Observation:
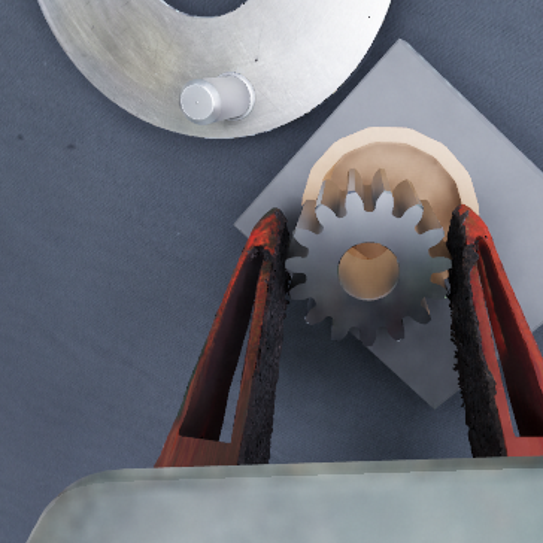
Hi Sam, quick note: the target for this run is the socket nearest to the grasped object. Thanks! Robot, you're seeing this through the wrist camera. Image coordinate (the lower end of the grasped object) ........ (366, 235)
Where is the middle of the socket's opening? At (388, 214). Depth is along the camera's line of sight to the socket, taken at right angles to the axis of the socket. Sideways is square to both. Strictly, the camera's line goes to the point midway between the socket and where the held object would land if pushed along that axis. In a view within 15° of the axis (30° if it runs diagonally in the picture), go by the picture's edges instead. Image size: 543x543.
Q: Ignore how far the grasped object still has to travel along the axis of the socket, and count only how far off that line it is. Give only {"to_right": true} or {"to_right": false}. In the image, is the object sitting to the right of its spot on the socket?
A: {"to_right": false}
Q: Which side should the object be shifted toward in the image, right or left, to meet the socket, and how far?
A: Right, 3.8 mm
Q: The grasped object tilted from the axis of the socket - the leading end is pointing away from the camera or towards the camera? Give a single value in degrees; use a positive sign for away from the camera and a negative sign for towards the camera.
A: 3.9
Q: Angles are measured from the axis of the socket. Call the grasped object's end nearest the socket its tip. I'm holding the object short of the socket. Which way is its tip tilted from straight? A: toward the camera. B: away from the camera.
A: B
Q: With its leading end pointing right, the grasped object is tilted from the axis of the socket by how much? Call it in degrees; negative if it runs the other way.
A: -9.5
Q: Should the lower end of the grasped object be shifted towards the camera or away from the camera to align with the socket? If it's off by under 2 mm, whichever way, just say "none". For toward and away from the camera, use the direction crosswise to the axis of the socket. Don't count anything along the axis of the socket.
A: Towards
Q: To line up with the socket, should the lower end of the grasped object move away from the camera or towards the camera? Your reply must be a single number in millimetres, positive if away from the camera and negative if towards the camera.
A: -5.2
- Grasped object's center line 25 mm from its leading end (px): (368, 271)
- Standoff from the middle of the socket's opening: 10.1 mm
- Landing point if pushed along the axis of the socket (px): (371, 224)
